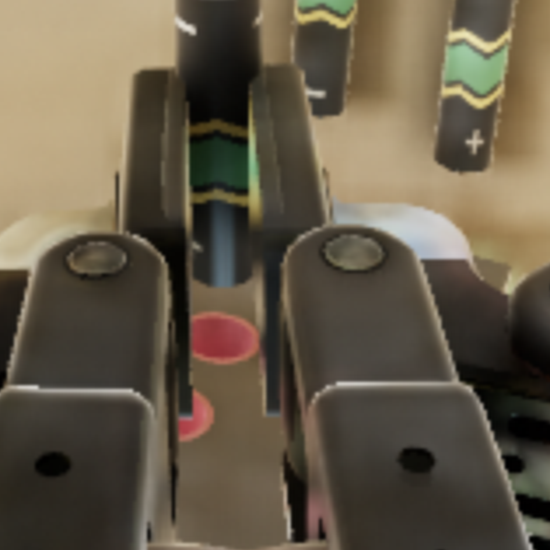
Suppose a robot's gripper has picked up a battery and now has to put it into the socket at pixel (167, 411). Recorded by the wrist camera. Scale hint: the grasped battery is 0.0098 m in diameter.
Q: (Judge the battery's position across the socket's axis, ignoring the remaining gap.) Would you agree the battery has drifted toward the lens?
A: Yes
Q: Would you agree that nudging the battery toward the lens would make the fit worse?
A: Yes
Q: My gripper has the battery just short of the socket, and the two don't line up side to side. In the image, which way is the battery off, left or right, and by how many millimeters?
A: Right, 5.7 mm
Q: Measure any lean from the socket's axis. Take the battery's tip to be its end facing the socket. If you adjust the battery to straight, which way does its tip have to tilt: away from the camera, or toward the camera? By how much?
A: Toward the camera, 11 degrees
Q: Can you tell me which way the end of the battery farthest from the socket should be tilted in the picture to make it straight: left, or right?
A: Right
